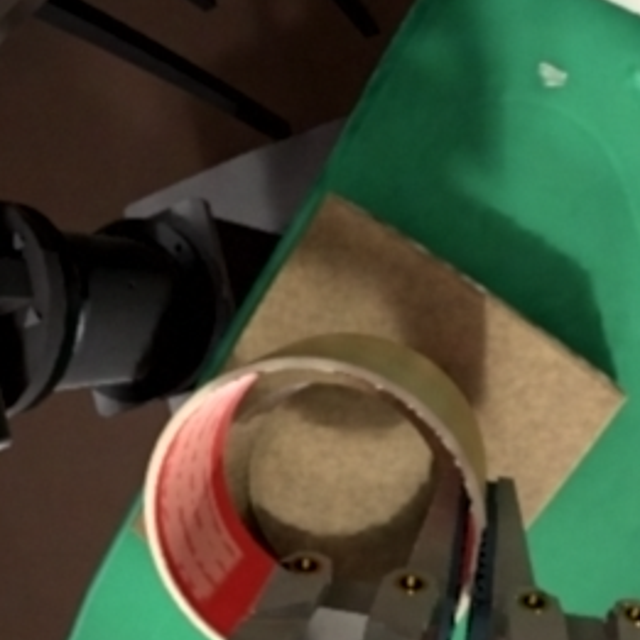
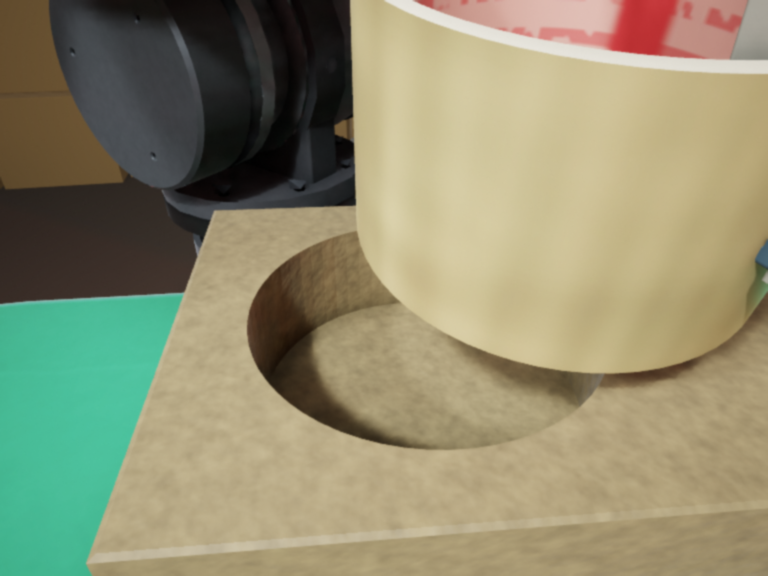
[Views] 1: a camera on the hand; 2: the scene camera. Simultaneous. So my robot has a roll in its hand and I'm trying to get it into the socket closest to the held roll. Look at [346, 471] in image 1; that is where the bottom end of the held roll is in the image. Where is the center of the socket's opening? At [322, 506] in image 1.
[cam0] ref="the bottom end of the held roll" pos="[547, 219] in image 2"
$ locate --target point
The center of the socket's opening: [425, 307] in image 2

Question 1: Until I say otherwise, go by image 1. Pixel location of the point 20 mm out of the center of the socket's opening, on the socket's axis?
[299, 521]
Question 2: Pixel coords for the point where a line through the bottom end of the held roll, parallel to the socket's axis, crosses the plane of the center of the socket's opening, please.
[370, 456]
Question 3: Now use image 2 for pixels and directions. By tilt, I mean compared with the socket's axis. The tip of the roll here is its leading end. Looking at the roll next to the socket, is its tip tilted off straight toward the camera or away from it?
Its tip is tilted off away from the camera.
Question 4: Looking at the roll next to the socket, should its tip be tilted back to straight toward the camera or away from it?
Its tip should be tilted back toward the camera.
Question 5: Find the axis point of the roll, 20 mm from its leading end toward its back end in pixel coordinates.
[571, 133]
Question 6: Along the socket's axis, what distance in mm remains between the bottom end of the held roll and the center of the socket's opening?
24.3 mm
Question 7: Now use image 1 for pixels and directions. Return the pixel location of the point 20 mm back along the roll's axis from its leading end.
[332, 493]
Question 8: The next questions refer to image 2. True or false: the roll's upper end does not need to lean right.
true
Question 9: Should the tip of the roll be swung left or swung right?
It should be swung right.
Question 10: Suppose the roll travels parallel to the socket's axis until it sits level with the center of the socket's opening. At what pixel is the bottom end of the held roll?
[529, 311]
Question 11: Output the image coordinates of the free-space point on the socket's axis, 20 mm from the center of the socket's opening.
[430, 234]
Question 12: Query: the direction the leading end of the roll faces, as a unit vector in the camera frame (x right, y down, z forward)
[-0.01, 0.72, 0.70]
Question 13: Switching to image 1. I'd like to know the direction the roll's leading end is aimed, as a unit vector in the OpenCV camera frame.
[0.25, -0.22, 0.94]
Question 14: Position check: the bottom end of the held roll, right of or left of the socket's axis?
right
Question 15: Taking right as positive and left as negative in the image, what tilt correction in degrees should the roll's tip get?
7.7°
